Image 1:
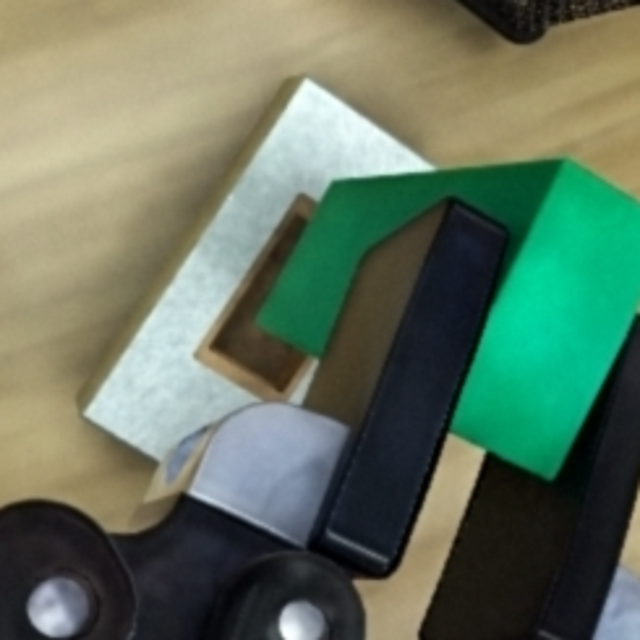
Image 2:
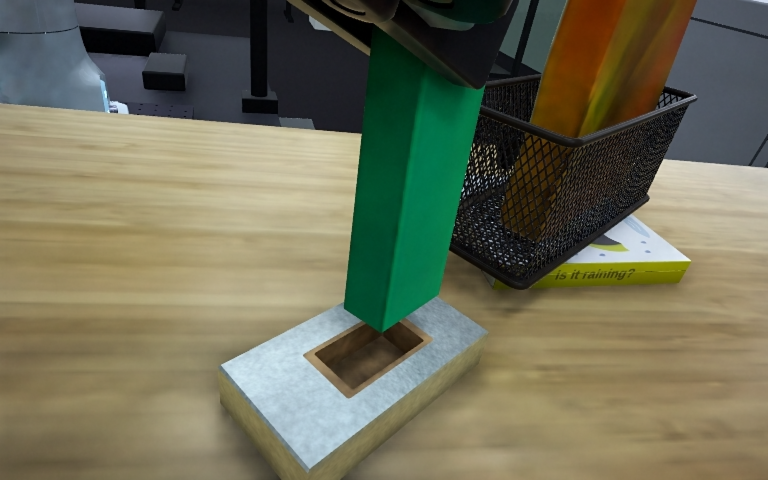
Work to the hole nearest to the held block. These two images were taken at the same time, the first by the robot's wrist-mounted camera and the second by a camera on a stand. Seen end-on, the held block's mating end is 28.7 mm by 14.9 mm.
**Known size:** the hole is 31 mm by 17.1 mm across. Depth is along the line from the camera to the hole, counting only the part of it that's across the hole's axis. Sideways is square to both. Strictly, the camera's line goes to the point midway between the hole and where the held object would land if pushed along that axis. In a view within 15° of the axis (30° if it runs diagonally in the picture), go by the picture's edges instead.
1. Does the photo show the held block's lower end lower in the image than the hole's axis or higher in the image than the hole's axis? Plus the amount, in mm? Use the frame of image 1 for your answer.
Higher, 8.4 mm
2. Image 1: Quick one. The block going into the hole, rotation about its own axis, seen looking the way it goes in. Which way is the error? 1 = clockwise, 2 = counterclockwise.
2
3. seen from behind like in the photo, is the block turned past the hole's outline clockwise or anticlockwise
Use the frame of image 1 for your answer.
anticlockwise
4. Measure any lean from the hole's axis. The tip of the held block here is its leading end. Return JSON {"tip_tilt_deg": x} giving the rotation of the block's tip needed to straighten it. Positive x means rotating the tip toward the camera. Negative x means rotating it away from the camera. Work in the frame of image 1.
{"tip_tilt_deg": 3}
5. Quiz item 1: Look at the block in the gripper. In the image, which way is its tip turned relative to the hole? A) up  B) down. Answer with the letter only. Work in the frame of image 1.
B
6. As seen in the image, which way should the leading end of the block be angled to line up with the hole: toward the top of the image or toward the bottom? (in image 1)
top
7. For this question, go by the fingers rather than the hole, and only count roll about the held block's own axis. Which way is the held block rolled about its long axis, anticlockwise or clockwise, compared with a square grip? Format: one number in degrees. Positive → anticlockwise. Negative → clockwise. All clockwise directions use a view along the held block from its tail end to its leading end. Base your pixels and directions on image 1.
1
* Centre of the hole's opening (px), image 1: [290, 302]
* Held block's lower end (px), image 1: [329, 270]
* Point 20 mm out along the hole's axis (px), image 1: [319, 320]
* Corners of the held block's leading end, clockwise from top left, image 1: [331, 178], [402, 218], [325, 361], [253, 322]
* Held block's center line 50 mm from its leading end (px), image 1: [426, 290]
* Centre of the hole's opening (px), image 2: [371, 346]
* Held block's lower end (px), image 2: [393, 301]
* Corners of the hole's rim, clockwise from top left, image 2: [313, 353], [386, 311], [424, 340], [352, 390]
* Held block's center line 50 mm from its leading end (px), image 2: [420, 142]
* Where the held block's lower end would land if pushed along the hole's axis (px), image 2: [387, 333]
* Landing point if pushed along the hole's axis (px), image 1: [309, 262]
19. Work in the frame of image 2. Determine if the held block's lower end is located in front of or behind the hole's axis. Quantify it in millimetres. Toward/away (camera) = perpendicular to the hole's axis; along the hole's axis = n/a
Behind, 7.3 mm
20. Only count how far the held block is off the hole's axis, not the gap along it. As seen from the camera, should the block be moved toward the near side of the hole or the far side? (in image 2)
near
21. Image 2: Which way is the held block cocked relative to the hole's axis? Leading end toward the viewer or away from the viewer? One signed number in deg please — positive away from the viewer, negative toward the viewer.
-4
